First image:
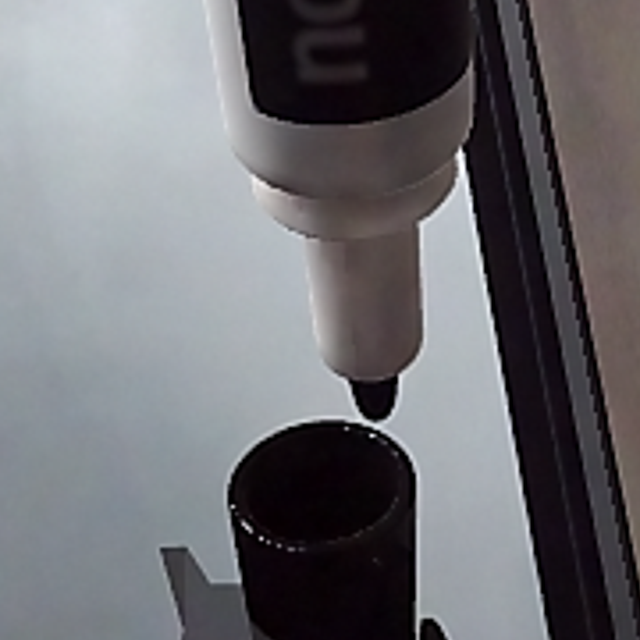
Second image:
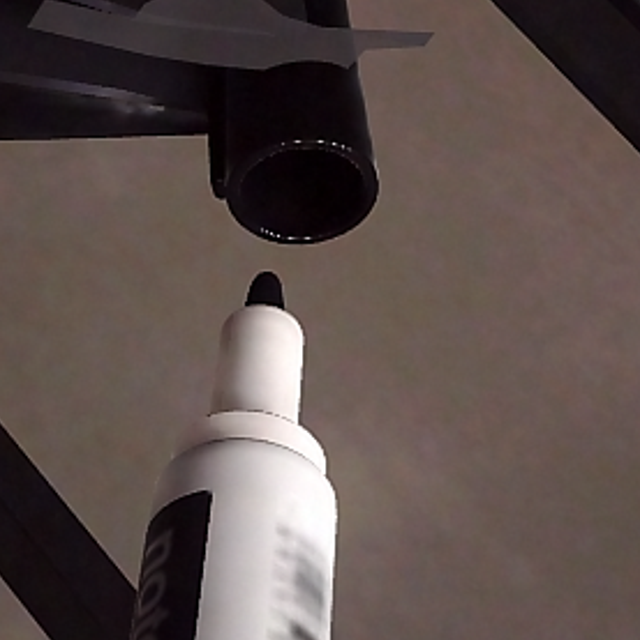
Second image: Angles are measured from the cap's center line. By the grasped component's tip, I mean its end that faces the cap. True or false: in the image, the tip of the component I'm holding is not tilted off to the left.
True
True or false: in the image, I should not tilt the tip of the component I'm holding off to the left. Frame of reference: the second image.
False
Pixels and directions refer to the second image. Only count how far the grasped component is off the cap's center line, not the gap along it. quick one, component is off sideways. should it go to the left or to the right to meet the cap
to the right
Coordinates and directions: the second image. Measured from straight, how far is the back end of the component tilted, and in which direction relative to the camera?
7°, toward the camera
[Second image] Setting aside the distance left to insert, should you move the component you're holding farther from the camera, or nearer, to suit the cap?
Nearer
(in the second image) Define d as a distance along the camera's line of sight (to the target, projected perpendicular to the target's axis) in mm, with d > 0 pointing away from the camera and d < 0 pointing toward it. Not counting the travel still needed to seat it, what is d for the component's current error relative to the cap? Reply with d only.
2.7
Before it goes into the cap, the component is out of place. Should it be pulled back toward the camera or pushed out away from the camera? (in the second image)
Pulled back
